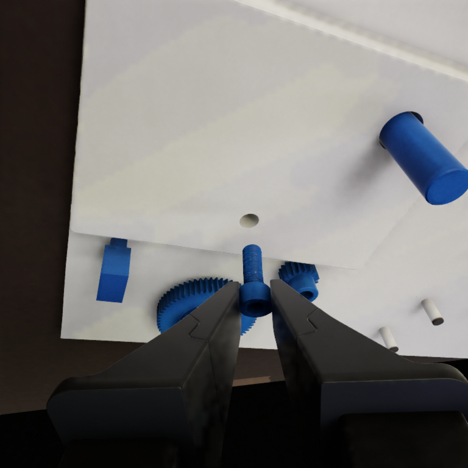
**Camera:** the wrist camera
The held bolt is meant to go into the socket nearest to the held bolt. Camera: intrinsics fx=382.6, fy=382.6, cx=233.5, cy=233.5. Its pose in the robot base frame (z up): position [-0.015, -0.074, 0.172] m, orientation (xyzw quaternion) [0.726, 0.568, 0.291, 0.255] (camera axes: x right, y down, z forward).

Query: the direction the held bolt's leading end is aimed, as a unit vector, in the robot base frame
[0.00, 0.12, -0.99]
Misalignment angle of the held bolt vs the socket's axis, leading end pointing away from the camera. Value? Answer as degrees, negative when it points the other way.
0
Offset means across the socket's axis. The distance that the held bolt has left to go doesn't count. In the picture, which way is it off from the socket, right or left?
left
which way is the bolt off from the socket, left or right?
left
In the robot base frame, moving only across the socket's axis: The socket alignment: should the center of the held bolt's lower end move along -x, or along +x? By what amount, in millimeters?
4 mm +x
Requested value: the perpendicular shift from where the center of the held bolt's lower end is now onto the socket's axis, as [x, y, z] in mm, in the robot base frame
[4.1, 1.7, 0.0]
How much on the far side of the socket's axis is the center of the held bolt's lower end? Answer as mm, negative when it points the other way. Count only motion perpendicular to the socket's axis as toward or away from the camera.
-4
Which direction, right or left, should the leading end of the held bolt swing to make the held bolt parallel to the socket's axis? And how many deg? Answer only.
7° left
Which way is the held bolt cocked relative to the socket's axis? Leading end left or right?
right
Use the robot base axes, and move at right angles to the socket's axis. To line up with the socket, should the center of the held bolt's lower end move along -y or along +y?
+y
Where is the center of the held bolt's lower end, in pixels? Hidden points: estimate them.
[251, 250]
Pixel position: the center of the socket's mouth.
[249, 221]
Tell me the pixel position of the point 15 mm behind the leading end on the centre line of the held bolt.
[253, 280]
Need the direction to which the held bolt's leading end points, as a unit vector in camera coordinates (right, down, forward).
[-0.02, -0.72, 0.69]
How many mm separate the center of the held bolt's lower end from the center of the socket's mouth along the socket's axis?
22 mm
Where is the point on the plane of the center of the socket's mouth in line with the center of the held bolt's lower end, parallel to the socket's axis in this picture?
[244, 215]
